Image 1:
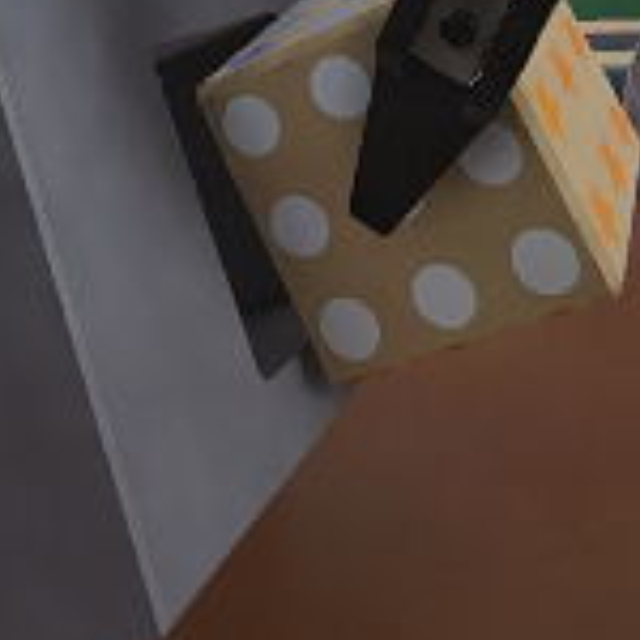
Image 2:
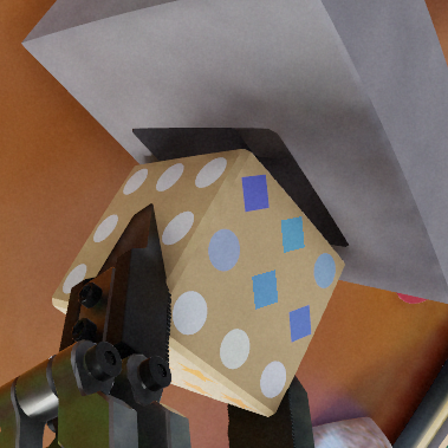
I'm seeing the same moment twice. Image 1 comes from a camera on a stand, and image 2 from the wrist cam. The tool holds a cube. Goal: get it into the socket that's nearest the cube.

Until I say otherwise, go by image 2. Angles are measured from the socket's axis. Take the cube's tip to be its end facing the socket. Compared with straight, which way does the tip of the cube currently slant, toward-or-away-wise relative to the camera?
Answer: Away from the camera
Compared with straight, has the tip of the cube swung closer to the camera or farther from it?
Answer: farther
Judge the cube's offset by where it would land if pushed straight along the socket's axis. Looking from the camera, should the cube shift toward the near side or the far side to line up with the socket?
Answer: Near side
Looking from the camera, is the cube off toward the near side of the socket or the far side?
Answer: Far side
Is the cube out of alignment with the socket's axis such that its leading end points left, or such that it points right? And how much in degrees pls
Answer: right, 1.0°
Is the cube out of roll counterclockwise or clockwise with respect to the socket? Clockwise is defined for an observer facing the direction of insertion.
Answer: counterclockwise
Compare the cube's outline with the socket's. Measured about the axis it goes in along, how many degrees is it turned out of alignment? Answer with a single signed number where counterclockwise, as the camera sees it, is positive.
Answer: +10.0 degrees
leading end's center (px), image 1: [309, 173]
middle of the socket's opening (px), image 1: [270, 168]
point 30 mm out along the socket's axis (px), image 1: [414, 113]
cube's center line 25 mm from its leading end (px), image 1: [423, 126]
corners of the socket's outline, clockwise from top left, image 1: [147, 47], [275, 9], [374, 271], [263, 387]
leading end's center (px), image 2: [239, 209]
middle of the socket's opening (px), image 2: [240, 186]
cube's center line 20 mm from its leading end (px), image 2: [210, 263]
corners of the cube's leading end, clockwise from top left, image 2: [135, 162], [249, 143], [349, 262], [232, 255]
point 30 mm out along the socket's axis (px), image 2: [195, 273]
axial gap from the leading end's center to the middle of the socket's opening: 3 mm
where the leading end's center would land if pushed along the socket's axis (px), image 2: [243, 201]
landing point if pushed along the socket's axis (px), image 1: [295, 178]
